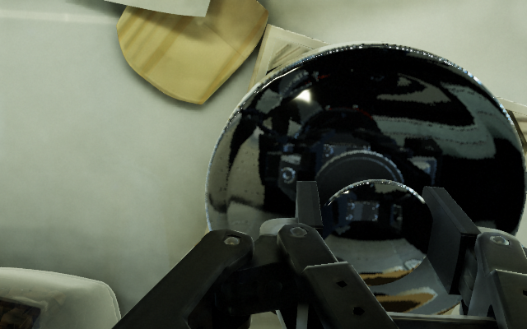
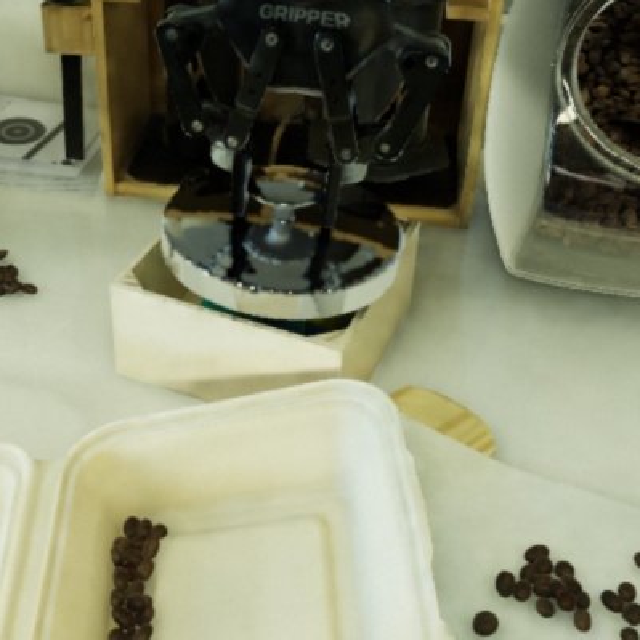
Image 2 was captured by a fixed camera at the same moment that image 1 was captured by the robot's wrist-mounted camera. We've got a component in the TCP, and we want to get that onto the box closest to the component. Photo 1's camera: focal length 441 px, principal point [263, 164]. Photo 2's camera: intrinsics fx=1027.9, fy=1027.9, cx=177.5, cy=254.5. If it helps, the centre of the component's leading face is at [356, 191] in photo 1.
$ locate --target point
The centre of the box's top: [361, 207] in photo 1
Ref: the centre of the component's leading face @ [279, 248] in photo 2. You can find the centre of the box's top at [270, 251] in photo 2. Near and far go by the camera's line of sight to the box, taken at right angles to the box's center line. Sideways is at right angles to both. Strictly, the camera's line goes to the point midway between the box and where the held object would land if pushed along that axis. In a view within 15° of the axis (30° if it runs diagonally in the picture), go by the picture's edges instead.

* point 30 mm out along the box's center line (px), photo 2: [272, 205]
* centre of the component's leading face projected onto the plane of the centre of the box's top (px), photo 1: [351, 183]
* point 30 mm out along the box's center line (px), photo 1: [378, 237]

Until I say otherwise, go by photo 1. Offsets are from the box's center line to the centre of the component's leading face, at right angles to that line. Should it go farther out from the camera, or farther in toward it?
Farther out from the camera, 13.1 mm.
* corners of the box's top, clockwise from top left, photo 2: [214, 172], [420, 220], [344, 353], [108, 285]
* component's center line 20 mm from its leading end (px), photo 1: [363, 211]

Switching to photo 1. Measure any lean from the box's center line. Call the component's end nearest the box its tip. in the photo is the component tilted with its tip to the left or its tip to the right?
right

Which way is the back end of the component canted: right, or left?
It's canted left.
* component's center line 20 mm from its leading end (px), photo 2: [283, 216]
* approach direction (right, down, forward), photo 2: [0.02, 0.82, 0.57]
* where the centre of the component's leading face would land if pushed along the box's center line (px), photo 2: [278, 264]

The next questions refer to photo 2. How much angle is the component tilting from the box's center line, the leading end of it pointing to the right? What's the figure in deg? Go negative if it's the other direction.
-3

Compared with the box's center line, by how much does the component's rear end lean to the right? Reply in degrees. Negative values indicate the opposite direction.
3

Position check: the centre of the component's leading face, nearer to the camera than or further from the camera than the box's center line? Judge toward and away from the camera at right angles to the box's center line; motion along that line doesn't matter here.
nearer

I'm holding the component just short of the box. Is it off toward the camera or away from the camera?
It's off toward the camera.
